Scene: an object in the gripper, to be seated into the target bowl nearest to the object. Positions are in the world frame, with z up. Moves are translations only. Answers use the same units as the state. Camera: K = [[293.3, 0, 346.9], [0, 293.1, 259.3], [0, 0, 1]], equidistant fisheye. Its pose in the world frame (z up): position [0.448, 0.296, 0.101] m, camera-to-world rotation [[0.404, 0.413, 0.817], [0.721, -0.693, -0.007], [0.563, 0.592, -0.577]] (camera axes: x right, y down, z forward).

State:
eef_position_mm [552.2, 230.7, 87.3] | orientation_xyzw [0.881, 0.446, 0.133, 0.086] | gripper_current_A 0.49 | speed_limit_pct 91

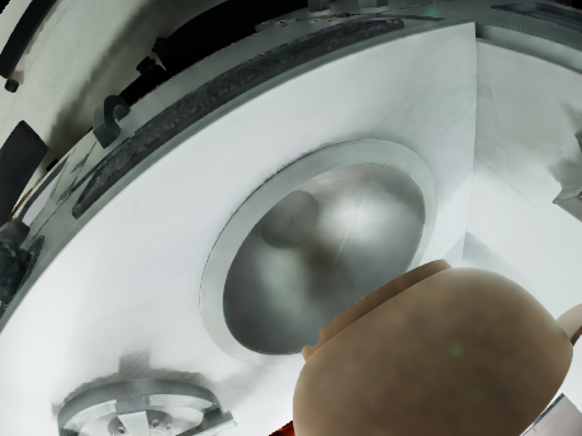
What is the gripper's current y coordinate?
230.7
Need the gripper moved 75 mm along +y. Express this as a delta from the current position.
[0.0, 75.0, 0.0]
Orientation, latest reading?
[0.881, 0.446, 0.133, 0.086]
